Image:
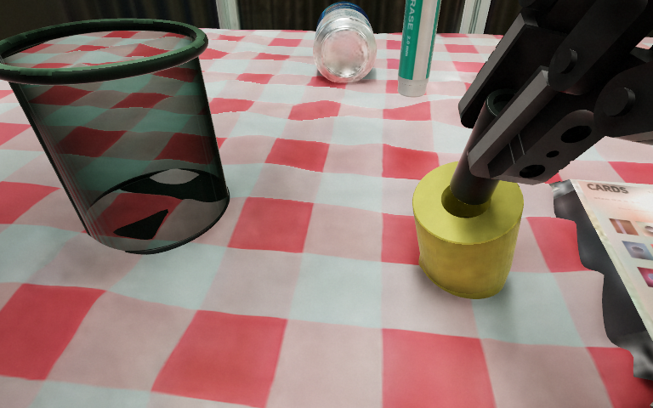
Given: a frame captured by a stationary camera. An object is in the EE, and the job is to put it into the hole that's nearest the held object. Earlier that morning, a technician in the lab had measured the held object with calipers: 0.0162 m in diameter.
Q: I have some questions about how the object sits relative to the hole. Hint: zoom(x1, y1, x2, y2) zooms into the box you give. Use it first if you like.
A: zoom(400, 150, 510, 260)
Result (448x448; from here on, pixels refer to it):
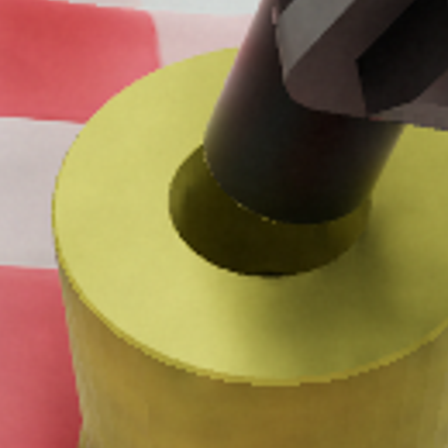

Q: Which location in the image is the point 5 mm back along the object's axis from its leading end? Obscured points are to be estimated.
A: (303, 124)

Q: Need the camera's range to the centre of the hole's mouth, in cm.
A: 16.7 cm

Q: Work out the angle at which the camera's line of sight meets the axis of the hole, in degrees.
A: 37

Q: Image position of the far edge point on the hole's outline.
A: (269, 124)

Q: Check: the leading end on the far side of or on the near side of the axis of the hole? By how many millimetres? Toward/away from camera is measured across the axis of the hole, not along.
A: 0.1 mm to the near side

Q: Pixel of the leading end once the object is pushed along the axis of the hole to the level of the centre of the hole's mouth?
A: (288, 200)

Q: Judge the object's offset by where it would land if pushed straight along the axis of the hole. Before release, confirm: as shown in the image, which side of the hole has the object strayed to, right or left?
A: Right

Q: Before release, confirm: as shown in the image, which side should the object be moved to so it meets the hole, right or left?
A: Left

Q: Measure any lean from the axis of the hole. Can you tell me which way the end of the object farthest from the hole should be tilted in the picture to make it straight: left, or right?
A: Left

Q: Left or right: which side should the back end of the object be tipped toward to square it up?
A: Left

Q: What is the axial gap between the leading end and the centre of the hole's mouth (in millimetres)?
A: 7.1

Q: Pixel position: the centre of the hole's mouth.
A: (267, 198)

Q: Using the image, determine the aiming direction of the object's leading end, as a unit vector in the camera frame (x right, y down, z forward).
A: [0.05, 0.52, 0.85]

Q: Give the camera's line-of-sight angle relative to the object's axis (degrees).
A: 37

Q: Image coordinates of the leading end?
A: (289, 154)
